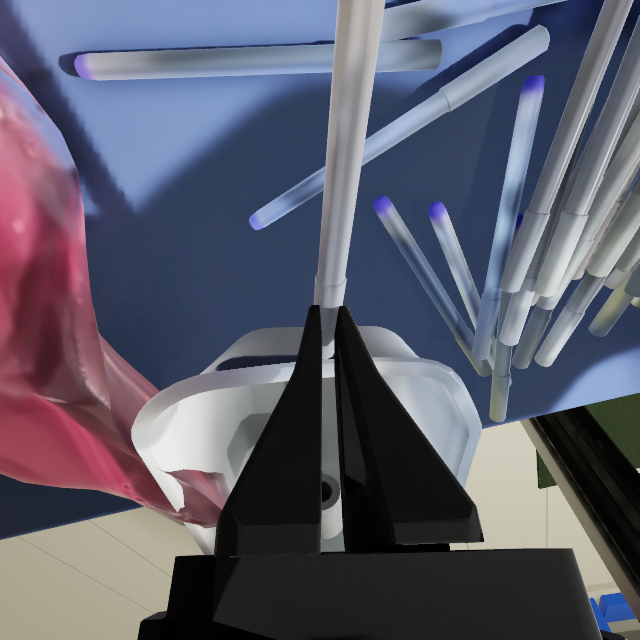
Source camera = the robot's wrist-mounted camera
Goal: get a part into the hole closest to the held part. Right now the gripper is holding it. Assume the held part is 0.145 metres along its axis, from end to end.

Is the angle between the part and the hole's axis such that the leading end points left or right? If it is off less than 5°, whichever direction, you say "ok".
left
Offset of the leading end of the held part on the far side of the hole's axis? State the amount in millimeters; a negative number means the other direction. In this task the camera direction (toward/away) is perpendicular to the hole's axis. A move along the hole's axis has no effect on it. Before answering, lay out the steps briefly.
Leading end at [322, 351], hole at [321, 491]
Gap along the axis ≈ 109.2 mm
Pushed straight in, it lands at [340, 493]
Its miss has a component of 4.9 px to the near side
Scale that way ≈ 1.61 px/mm
Offset = 4.9 / 1.61 = 3.0 mm
Final answer: -3.0
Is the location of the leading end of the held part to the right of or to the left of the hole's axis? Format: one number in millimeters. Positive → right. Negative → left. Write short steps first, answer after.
Leading end at [322, 351], hole at [321, 491]
Gap along the axis ≈ 109.2 mm
Pushed straight in, it lands at [340, 493]
Its miss has a component of 19.1 px right
Scale that way ≈ 1.69 px/mm
Offset = 19.1 / 1.69 = 11.3 mm
Final answer: +11.3
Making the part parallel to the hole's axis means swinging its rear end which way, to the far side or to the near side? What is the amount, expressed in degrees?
14° to the far side
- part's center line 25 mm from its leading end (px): [327, 311]
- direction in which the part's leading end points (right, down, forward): [-0.06, 0.66, 0.75]
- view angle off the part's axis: 37°
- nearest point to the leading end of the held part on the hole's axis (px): [295, 351]
